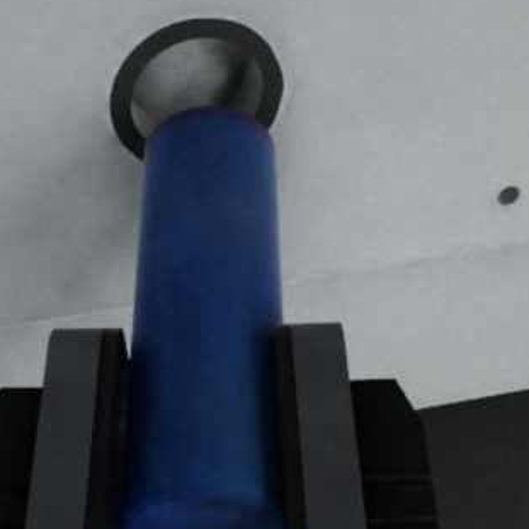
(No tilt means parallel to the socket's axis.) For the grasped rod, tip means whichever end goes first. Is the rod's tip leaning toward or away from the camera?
It's leaning toward the camera.
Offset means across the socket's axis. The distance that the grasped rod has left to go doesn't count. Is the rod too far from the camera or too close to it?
Too far from the camera, by 4.1 mm.
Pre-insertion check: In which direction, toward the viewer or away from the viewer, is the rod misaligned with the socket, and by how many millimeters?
Away from the viewer, 4.1 mm
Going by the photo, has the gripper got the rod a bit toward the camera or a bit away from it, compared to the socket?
A bit away from the camera, 4.1 mm.
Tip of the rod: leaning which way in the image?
Right
